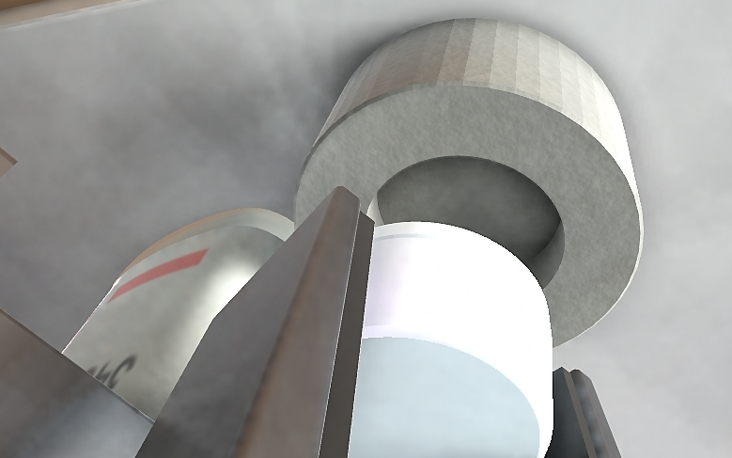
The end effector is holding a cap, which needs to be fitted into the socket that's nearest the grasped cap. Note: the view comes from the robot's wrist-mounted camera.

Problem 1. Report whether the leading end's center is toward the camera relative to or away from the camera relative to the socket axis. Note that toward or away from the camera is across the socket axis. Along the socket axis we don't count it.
toward
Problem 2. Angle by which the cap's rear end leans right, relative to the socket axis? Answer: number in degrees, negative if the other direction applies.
0
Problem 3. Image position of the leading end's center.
(427, 318)
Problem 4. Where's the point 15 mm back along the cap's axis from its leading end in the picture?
(413, 397)
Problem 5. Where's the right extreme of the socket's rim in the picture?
(562, 257)
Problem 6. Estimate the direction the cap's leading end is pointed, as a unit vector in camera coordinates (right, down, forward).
[0.11, -0.52, 0.85]
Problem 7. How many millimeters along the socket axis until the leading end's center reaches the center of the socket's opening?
28.4 mm
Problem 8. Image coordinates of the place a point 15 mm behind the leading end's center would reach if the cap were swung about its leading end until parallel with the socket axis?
(413, 397)
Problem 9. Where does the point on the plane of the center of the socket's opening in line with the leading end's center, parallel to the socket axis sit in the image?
(447, 211)
